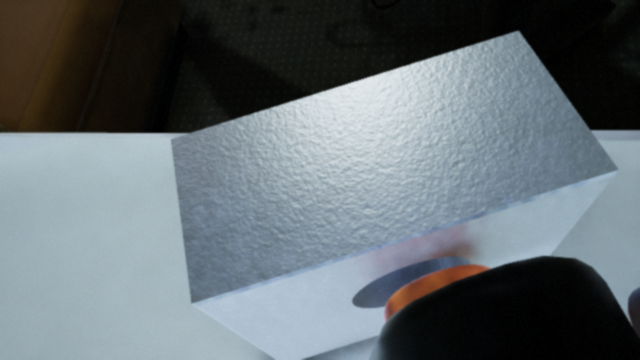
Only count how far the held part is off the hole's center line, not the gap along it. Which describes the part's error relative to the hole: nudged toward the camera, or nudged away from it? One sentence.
It's nudged toward the camera.

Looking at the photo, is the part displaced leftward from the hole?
No

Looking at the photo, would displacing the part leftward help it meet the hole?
Yes
